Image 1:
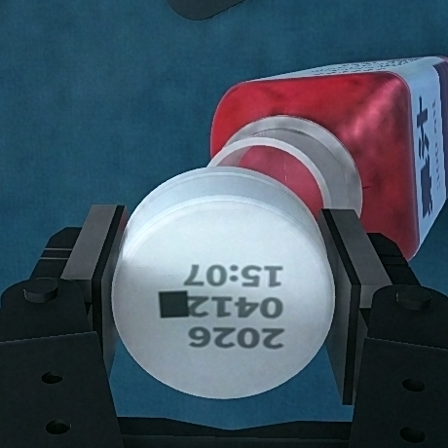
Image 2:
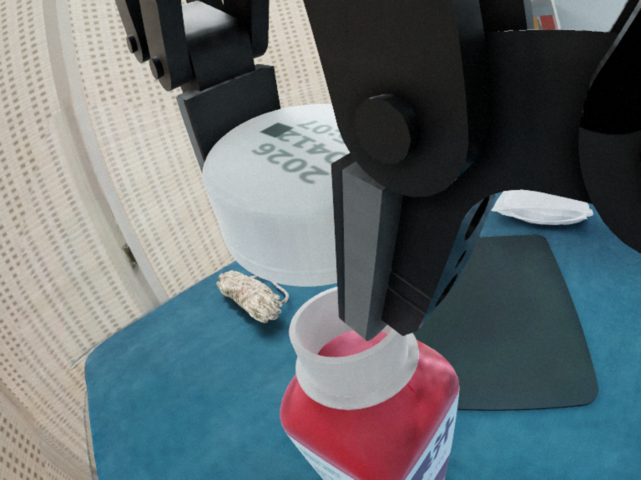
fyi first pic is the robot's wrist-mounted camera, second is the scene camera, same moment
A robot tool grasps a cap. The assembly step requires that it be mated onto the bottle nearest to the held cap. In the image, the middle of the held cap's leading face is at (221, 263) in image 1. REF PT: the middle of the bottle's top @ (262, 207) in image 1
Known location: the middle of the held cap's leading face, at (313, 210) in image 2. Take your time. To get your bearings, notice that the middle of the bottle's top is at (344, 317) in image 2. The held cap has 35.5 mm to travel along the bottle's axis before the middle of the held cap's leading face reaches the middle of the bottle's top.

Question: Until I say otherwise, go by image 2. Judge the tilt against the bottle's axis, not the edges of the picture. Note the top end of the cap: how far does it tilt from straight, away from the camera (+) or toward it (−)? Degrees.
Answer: -23°
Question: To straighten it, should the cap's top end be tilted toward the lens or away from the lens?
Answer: Away from the lens, 23 degrees.
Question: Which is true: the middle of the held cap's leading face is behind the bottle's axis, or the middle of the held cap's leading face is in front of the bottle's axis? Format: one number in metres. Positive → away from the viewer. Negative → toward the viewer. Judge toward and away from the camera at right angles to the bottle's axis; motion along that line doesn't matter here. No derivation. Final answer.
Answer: -0.005
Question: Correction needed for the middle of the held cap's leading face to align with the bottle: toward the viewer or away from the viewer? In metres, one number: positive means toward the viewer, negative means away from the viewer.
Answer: -0.005
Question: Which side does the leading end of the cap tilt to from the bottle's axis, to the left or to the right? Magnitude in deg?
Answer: 7 degrees left
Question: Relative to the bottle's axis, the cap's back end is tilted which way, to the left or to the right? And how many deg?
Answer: 7 degrees right
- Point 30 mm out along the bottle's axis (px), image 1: (213, 238)
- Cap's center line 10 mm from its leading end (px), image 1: (222, 286)
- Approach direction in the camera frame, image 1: [0.40, -0.15, 0.90]
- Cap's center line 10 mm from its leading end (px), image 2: (308, 172)
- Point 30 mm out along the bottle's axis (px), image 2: (317, 224)
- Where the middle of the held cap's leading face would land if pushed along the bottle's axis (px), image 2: (347, 329)
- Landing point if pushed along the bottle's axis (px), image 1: (278, 221)
